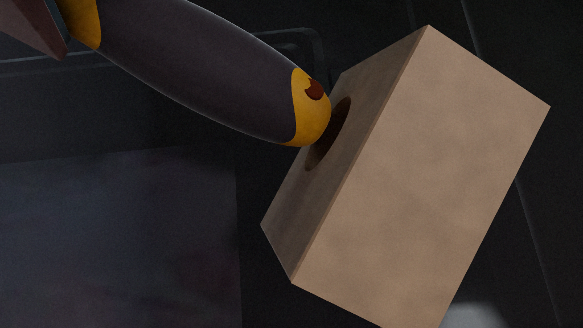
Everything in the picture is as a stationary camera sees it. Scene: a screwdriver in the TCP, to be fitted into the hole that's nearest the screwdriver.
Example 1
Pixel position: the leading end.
x=323, y=127
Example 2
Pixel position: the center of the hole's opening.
x=326, y=133
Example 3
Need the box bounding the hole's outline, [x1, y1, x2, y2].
[304, 96, 350, 171]
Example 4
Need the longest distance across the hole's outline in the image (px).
86
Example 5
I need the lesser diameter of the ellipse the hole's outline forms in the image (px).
19
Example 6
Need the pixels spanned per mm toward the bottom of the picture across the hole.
3.0
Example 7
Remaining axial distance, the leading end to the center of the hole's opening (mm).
1.5 mm
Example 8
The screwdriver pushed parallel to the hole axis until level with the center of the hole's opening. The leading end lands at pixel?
x=327, y=129
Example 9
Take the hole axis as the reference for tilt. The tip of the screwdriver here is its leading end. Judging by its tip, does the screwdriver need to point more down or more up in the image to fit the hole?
down
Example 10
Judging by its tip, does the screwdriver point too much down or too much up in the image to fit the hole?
up
